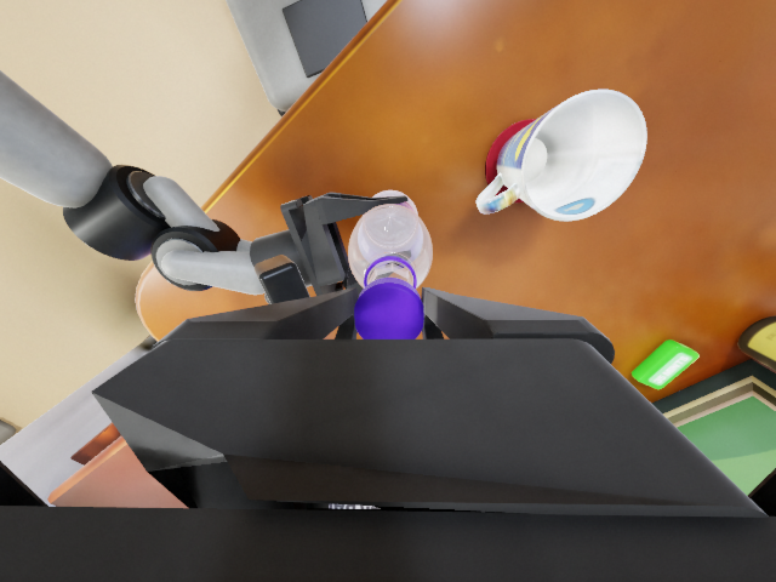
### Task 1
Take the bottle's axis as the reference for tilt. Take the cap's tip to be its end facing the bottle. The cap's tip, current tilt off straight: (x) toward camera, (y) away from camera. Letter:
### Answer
y

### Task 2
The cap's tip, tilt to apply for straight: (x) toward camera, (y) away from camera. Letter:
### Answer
x

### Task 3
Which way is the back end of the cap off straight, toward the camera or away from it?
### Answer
Toward the camera, by 7°.
